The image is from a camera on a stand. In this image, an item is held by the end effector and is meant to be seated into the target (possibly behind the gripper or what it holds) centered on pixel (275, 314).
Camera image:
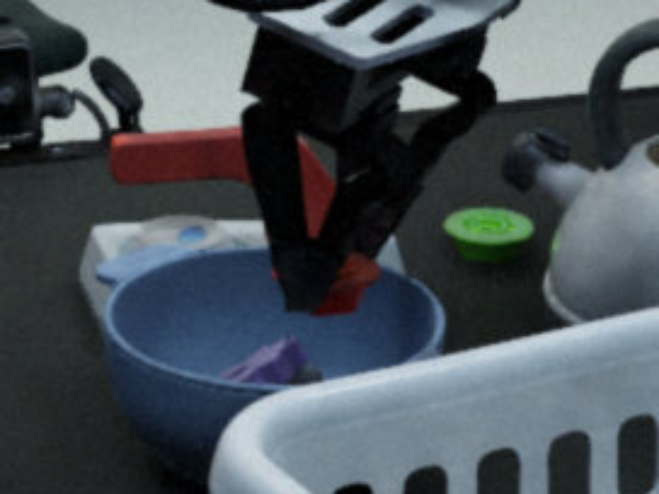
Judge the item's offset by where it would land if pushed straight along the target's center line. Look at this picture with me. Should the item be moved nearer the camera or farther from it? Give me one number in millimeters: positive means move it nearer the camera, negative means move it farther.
-15.2 mm

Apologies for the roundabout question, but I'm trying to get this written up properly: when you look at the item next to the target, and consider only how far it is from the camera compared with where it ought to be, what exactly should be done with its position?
Move it farther from the camera

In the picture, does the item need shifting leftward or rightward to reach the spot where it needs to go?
It needs shifting leftward.

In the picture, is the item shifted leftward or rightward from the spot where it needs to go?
It's shifted rightward.

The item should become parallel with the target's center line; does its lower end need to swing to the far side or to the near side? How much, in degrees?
far side, 1°

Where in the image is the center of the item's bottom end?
[325, 301]

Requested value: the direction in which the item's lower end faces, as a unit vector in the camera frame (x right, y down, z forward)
[0.00, 0.89, 0.46]

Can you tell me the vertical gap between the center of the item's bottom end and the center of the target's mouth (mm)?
12.0 mm

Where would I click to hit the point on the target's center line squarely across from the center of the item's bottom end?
[276, 282]

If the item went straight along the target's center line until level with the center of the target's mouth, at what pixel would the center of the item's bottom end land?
[324, 333]

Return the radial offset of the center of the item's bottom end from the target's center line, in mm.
23.0 mm
